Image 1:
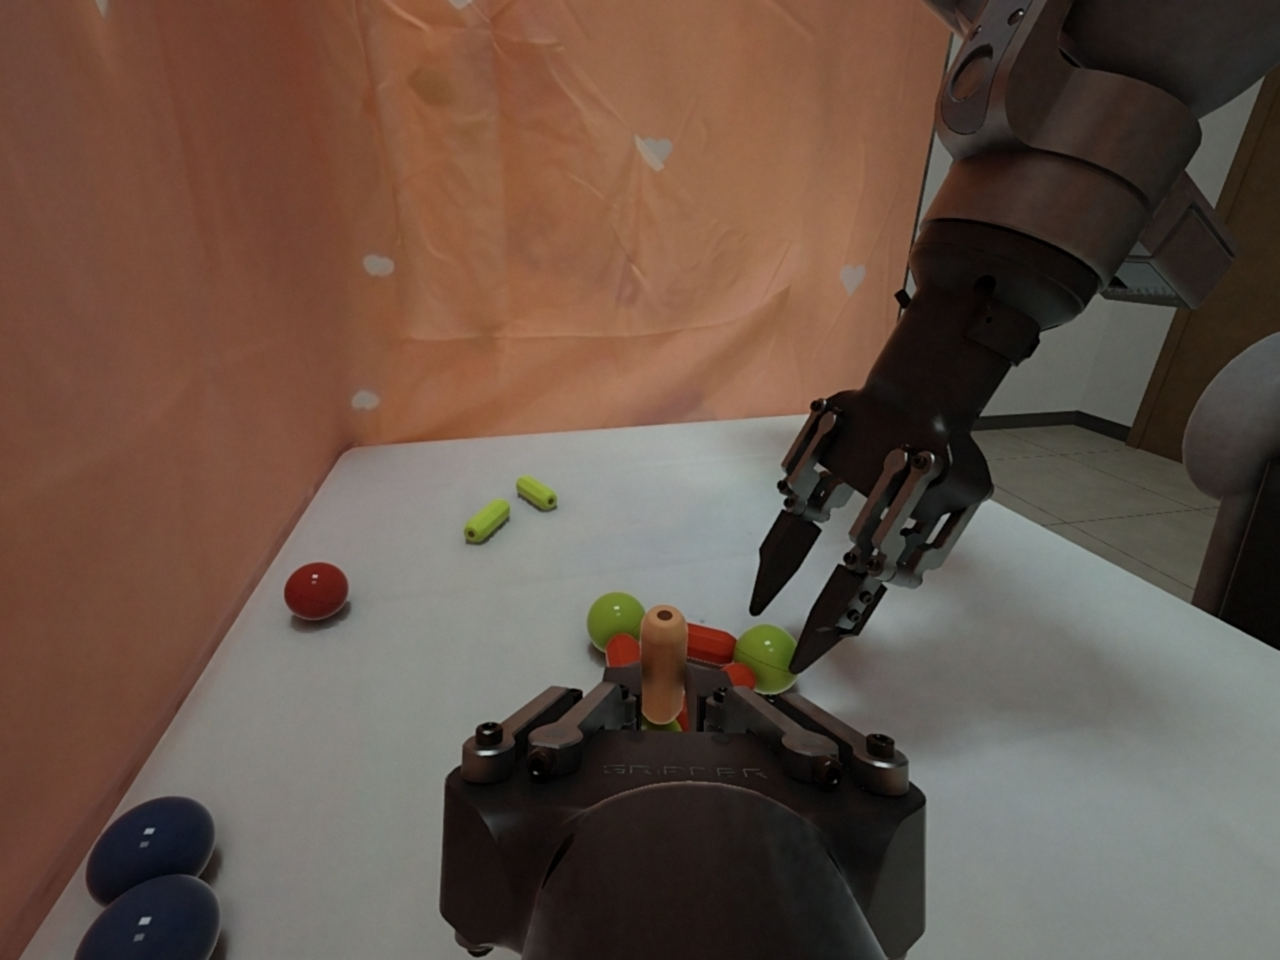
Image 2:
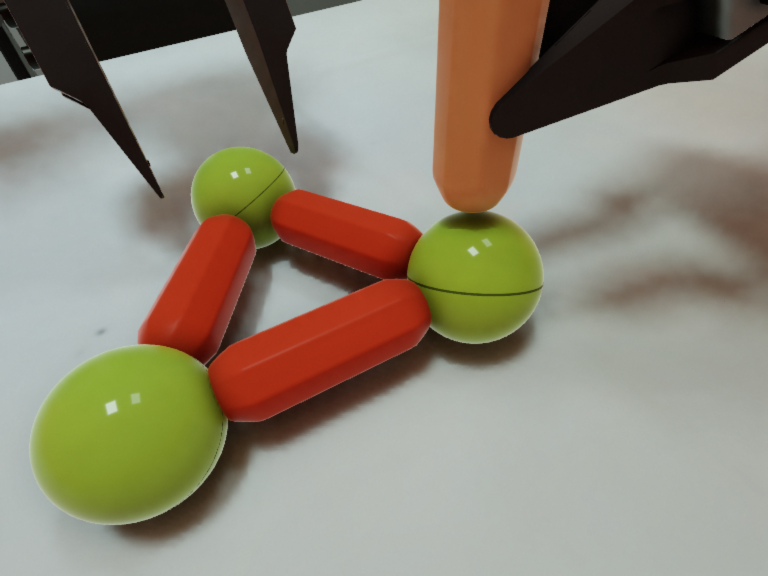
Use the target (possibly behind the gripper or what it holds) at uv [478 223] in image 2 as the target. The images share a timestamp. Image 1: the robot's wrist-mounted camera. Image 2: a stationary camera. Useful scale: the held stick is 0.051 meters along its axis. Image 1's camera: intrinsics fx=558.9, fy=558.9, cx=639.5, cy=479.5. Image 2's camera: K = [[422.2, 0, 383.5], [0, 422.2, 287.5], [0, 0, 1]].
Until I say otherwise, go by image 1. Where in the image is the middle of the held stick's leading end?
(660, 712)

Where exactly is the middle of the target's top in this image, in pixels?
(644, 715)

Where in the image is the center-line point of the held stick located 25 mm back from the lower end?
(662, 666)

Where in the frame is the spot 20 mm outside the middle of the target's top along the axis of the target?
(645, 678)

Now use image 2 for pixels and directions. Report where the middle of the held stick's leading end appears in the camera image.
(470, 199)

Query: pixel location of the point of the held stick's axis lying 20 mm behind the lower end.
(480, 115)

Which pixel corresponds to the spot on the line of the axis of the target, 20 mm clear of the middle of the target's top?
(486, 142)

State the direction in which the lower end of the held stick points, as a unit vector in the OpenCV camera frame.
[0.04, 0.72, 0.70]

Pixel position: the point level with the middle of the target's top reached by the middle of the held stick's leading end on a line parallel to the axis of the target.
(469, 208)

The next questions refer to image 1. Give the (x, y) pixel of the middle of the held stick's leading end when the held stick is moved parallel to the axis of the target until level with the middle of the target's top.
(659, 717)

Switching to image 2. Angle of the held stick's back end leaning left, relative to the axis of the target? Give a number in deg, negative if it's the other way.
-2

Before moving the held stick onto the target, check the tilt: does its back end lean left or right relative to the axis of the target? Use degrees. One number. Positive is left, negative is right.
-2

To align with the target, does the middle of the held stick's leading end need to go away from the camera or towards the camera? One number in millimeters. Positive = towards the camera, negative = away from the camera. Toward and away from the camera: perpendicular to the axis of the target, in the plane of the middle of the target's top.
+6

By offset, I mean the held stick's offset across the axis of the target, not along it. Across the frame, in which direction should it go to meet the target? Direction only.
right

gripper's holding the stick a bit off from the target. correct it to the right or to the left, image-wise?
to the right

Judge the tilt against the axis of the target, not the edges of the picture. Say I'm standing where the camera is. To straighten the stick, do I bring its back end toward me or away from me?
Toward
